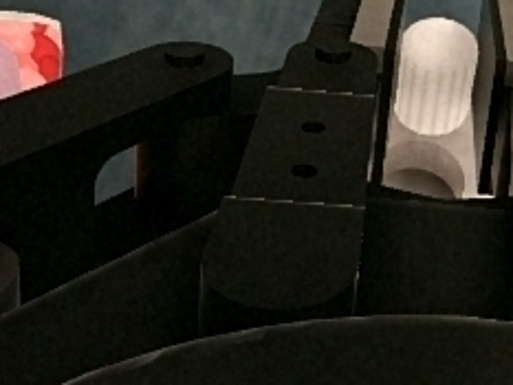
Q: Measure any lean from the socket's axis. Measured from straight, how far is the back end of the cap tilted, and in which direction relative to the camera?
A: 7°, away from the camera

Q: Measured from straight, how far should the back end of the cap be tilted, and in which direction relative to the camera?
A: 7°, toward the camera

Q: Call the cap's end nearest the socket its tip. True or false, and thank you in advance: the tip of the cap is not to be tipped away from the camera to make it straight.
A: False

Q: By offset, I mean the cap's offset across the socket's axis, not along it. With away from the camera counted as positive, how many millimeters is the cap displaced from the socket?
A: 3.8 mm
